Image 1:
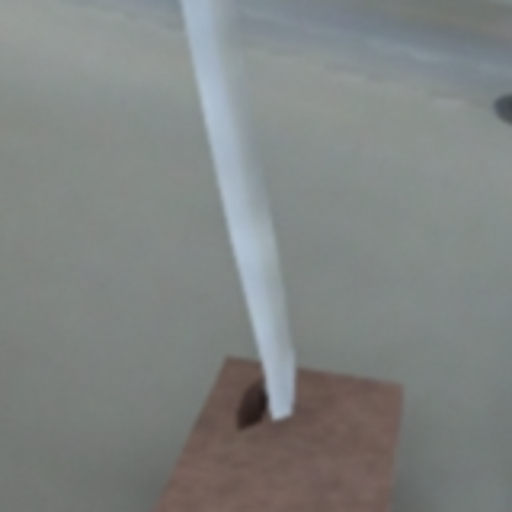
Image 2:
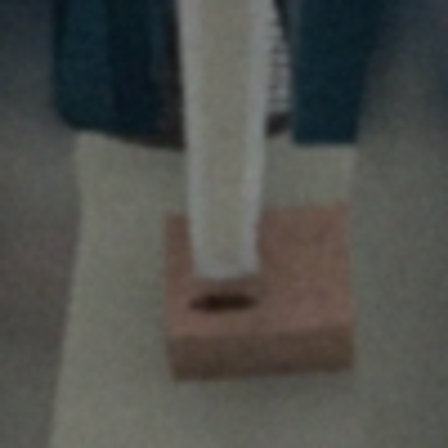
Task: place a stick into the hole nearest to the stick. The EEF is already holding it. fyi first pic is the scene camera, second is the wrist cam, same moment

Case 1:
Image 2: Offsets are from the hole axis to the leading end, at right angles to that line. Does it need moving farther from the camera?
No.

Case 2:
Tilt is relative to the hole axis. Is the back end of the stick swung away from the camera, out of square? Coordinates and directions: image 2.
No

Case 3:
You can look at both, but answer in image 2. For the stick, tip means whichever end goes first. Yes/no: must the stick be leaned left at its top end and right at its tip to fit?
yes
